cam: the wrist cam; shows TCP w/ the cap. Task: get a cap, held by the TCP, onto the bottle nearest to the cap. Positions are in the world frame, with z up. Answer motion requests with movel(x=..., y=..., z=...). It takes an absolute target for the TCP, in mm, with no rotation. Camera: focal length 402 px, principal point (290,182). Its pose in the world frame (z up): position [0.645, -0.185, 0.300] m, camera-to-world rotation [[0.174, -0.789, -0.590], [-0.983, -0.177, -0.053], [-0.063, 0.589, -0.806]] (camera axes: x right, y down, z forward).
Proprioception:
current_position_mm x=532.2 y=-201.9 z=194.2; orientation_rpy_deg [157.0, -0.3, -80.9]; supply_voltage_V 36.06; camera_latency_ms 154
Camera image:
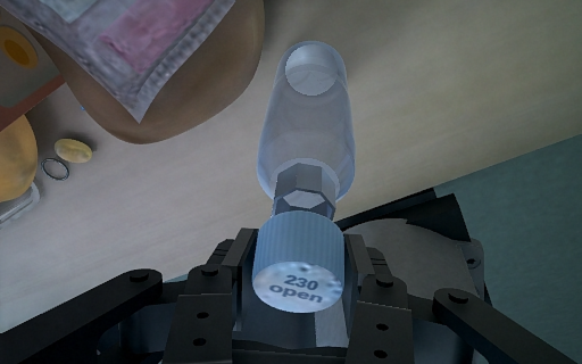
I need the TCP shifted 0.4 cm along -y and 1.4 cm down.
movel(x=532.2, y=-205.9, z=180.2)
